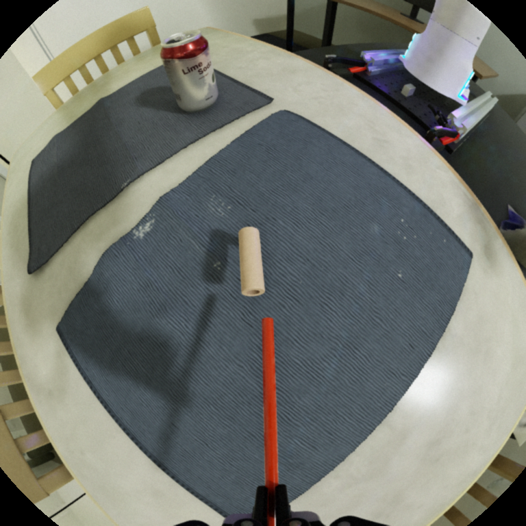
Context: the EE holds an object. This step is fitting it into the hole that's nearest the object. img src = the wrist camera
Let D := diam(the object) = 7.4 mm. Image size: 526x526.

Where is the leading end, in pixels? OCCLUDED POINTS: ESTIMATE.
(267, 319)

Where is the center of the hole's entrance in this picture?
(253, 292)

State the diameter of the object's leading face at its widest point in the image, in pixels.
12

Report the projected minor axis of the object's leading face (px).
4

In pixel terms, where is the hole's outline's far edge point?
(253, 294)

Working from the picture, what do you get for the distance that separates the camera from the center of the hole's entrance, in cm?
16.1 cm

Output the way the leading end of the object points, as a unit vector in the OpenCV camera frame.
[-0.02, -0.82, 0.57]

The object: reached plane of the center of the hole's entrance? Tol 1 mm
No

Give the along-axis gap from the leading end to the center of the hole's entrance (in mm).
21.8

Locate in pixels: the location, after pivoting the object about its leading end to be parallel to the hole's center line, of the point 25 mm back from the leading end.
(271, 358)

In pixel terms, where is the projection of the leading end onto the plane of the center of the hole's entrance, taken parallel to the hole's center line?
(264, 287)

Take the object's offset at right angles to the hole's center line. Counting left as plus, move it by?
7.9 mm

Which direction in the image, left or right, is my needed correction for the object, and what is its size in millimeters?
Left, 7.9 mm

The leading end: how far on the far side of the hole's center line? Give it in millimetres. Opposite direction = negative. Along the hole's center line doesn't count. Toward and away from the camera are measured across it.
-6.6

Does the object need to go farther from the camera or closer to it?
Farther from the camera, by 6.6 mm.

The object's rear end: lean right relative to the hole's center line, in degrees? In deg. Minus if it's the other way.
-4

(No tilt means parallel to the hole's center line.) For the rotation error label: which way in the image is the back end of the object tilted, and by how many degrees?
Left, 4°

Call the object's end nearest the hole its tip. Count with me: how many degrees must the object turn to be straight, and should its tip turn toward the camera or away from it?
8 degrees, toward the camera.

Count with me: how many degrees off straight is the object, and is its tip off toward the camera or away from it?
8 degrees, away from the camera.
